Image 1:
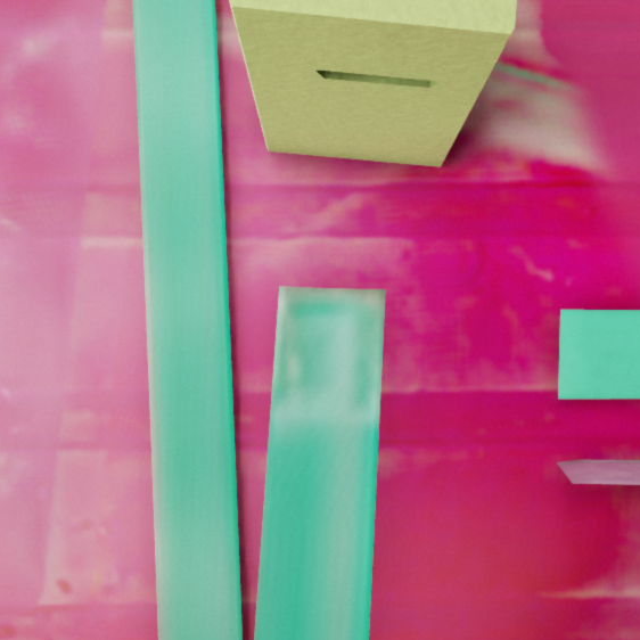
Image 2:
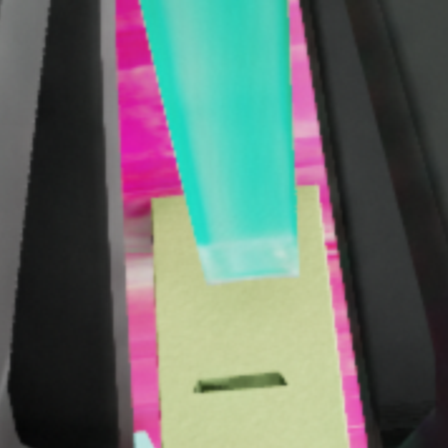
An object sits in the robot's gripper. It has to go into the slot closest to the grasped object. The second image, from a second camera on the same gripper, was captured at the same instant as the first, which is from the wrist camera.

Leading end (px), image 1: (332, 286)
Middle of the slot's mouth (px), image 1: (377, 79)
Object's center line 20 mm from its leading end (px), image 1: (323, 422)
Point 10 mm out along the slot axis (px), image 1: (372, 150)
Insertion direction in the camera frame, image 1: [0.08, -1.00, 0.02]
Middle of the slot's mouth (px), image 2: (239, 382)
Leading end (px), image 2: (252, 280)
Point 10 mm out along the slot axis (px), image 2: (236, 360)
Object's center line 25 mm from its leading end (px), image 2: (246, 227)
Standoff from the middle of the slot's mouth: 28.6 mm
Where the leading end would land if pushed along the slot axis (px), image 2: (258, 350)
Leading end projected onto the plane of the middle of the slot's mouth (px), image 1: (348, 92)
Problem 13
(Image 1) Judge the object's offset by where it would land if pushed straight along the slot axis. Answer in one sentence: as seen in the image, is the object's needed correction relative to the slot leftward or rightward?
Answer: Its needed correction is rightward.
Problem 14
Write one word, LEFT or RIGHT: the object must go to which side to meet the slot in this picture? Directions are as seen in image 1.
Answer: RIGHT
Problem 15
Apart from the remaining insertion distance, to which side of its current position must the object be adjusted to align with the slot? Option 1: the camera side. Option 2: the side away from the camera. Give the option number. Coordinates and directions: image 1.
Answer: 1
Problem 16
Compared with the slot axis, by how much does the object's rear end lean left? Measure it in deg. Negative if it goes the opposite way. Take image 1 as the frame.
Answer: -1
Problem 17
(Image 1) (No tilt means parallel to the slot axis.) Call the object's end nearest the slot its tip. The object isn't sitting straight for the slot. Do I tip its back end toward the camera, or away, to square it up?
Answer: Away
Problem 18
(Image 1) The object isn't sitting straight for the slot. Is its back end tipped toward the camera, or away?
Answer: Toward
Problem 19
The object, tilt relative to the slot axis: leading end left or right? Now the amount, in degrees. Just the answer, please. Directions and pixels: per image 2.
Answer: 1 degree right
